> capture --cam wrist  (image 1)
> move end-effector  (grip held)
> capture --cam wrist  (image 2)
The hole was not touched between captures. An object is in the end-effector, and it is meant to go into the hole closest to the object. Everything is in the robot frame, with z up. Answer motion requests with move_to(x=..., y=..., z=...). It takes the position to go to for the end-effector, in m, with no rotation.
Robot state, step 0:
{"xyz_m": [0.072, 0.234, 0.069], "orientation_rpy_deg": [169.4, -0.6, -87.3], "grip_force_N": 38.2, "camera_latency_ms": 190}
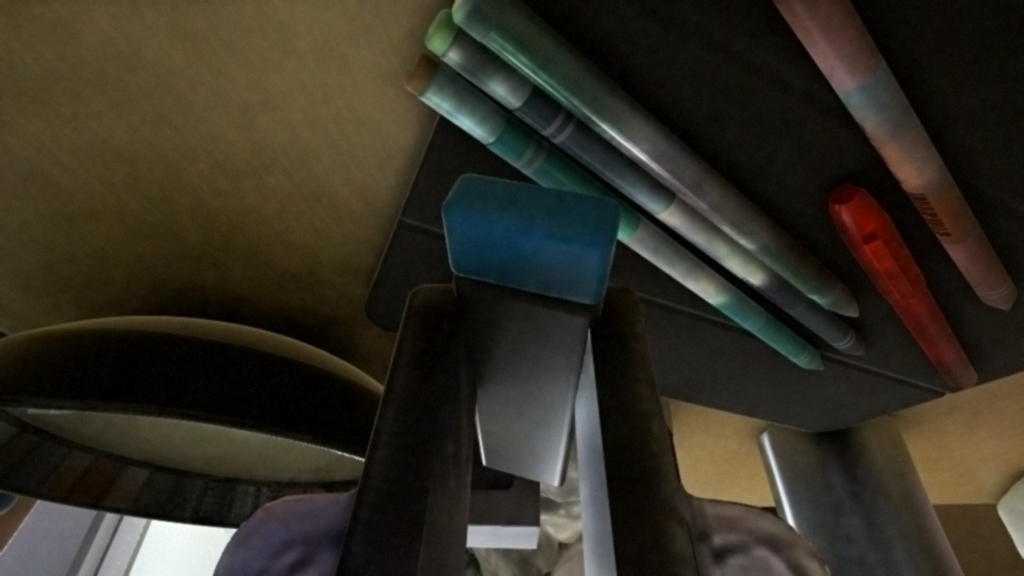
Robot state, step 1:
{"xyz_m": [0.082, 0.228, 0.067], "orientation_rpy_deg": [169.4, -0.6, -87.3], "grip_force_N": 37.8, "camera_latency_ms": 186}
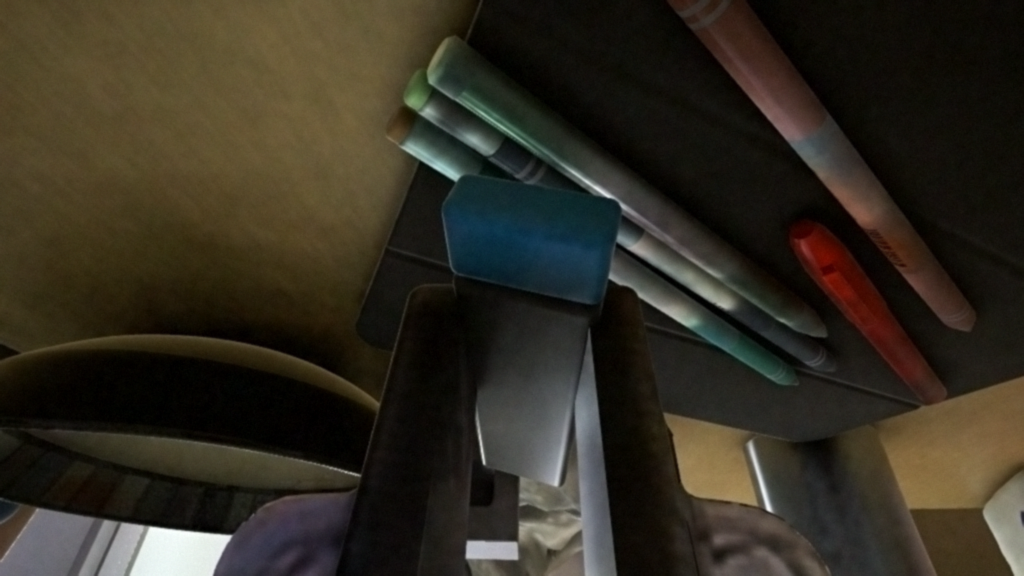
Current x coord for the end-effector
0.082

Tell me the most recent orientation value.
[169.4, -0.6, -87.3]

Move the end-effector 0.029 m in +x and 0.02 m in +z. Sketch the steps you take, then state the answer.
Now at [0.082, 0.228, 0.067]
Move by [0.029, 0.000, 0.020]
x: 0.082 + 0.029 = 0.111
y: 0.228 + 0.000 = 0.228
z: 0.067 + 0.020 = 0.087
Final answer: move_to(x=0.111, y=0.228, z=0.087)

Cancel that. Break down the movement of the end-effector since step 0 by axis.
[0.010, -0.006, -0.002]
